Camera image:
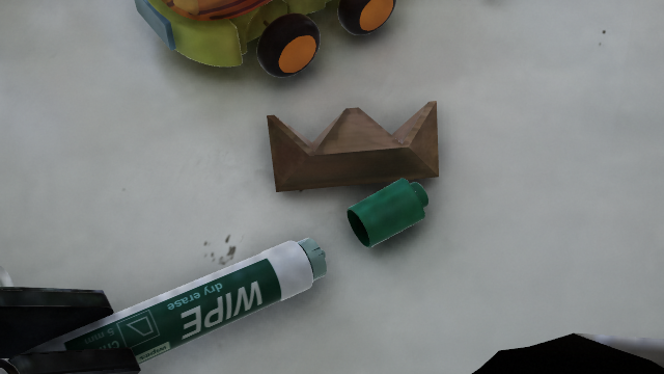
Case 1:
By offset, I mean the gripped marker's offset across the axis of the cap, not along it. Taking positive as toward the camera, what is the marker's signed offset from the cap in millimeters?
+4.2 mm
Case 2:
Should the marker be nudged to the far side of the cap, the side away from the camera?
Yes
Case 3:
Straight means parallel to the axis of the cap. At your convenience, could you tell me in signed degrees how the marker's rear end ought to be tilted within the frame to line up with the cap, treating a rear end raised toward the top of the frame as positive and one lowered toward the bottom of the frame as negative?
-5°
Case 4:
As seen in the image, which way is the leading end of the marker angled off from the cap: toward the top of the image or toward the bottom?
bottom
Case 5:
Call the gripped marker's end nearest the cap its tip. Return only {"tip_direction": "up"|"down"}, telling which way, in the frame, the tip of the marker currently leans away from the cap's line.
{"tip_direction": "down"}
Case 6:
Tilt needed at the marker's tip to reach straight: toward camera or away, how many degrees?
Toward, 10°
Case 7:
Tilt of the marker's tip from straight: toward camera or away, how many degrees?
Away, 10°
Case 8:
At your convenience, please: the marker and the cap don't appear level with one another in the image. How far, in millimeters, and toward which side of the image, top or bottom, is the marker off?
Toward the bottom, 1.8 mm
